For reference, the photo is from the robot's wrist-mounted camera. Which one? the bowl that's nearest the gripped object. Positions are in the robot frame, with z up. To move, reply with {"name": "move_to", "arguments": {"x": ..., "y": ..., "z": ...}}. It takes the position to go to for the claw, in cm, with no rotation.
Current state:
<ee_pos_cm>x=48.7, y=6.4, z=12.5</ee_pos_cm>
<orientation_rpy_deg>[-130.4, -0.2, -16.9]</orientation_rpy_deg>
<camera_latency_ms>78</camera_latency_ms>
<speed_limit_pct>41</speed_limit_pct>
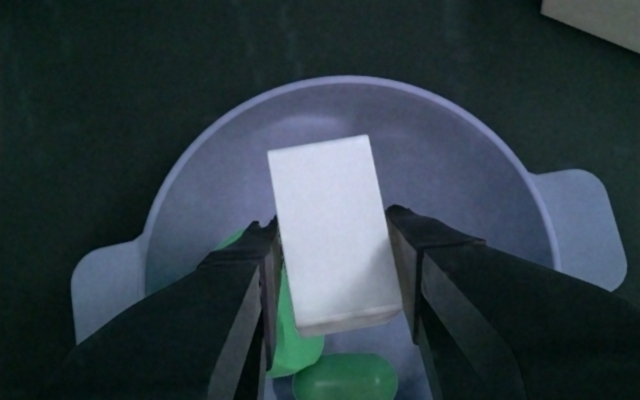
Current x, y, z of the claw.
x=48.7, y=6.4, z=12.5
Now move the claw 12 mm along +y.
{"name": "move_to", "arguments": {"x": 48.7, "y": 7.6, "z": 12.5}}
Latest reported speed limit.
41%
